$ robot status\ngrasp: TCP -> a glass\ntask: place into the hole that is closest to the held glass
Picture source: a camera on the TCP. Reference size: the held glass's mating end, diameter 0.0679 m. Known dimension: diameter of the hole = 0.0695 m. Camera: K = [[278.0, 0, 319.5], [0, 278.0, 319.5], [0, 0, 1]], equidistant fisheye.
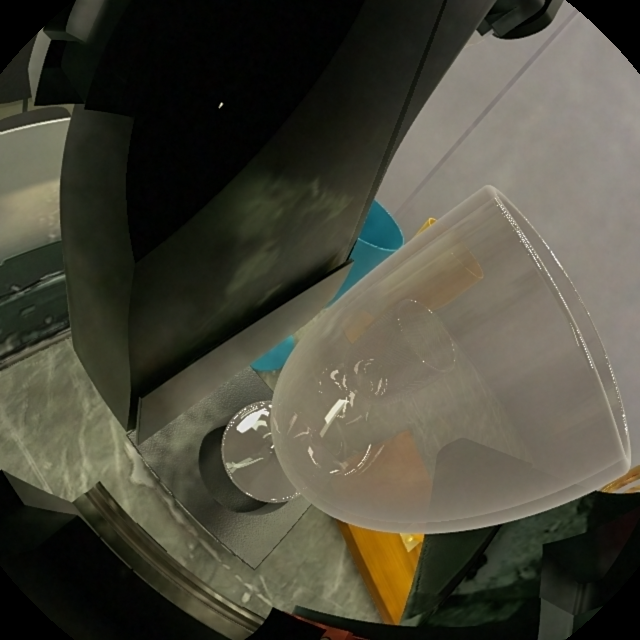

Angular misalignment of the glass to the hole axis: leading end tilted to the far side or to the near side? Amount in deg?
Far side, 4°
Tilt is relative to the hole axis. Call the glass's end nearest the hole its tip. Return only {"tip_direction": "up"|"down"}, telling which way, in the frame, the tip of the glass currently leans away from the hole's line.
{"tip_direction": "up"}
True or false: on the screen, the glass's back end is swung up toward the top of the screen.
False
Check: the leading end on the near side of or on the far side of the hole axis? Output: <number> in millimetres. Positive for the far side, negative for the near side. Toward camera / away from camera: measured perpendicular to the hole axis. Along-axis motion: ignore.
+14.7
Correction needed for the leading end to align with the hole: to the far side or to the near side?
Near side
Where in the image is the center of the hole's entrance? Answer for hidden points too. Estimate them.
(252, 462)
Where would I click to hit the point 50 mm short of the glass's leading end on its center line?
(306, 442)
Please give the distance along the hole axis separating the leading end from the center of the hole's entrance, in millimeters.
5.7 mm
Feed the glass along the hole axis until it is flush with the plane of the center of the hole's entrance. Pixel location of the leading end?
(270, 452)
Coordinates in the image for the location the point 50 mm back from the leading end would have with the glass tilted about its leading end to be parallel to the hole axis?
(310, 434)
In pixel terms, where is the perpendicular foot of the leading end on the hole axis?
(255, 461)
